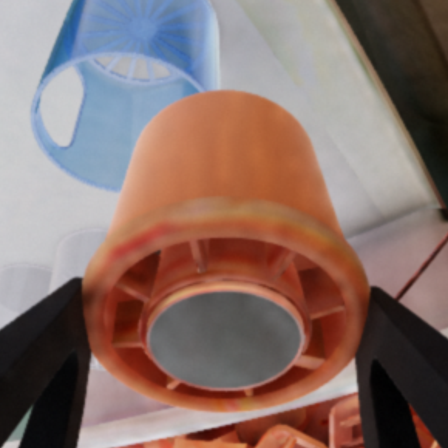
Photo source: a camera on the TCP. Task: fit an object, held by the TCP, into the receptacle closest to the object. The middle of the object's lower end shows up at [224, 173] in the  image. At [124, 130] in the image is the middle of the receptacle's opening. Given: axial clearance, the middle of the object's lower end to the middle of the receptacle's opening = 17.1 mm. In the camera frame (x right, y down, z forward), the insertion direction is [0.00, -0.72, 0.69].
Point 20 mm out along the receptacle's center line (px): [115, 182]
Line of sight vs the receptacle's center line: 44°
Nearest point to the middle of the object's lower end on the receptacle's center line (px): [117, 174]
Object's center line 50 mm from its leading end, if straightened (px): [224, 343]
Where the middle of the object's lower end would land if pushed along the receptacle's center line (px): [223, 129]
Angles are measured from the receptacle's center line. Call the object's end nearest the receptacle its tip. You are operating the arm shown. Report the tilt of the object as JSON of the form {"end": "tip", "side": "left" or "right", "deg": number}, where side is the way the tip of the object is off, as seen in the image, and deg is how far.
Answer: {"end": "tip", "side": "right", "deg": 2}
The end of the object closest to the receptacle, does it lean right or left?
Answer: It leans right.
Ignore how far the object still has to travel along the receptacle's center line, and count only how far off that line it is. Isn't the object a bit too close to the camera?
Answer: Yes
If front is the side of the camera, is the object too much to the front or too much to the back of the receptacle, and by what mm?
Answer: Too much to the front, 4 mm.
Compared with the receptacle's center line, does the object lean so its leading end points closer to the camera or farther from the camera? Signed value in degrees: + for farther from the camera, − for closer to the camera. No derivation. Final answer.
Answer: 14
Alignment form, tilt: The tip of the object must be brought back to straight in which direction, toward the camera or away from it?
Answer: The tip must be brought back 14° toward the camera.
